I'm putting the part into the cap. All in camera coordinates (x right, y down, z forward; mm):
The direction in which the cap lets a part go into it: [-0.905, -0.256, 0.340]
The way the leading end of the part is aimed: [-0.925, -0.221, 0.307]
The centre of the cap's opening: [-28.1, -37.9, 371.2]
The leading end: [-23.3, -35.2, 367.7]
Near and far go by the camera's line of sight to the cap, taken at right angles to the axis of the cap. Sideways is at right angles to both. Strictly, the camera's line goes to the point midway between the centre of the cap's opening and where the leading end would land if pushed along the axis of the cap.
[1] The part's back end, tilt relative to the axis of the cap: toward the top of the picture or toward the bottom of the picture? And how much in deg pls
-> 2° up
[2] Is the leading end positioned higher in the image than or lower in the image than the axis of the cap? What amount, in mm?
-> 1 mm lower
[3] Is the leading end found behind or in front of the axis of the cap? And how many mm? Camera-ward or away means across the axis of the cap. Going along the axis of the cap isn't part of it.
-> 2 mm in front
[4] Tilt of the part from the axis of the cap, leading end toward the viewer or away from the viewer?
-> Toward
